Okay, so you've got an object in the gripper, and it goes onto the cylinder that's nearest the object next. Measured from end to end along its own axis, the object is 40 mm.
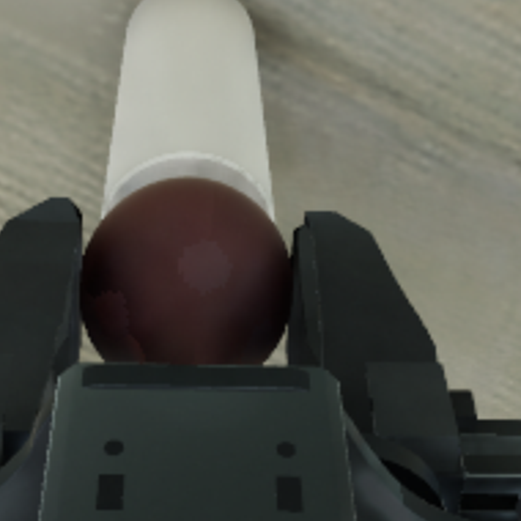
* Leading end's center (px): [187, 256]
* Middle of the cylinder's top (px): [187, 235]
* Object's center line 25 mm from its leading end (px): [185, 343]
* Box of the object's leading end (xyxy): [94, 172, 279, 335]
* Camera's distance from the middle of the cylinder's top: 22.3 cm
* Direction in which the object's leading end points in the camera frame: [-0.07, -0.37, 0.93]
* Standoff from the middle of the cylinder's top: 12 mm
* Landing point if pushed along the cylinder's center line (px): [187, 218]
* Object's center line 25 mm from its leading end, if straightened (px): [186, 346]
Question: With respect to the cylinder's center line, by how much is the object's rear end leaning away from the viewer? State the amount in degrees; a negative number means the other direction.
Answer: -1
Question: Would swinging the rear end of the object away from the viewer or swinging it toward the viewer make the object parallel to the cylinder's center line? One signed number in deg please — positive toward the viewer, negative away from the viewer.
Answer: -1
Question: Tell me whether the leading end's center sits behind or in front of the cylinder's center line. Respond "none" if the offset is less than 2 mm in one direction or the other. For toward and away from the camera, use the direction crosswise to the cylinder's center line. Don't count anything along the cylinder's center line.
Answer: In front
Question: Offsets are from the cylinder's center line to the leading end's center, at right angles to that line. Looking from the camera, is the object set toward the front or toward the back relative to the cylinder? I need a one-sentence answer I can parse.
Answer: It is set toward the front.
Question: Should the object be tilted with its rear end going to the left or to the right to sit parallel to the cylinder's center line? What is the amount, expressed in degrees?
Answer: 0 deg
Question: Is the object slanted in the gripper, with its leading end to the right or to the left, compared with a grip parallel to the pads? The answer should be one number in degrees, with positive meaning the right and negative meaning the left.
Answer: 0
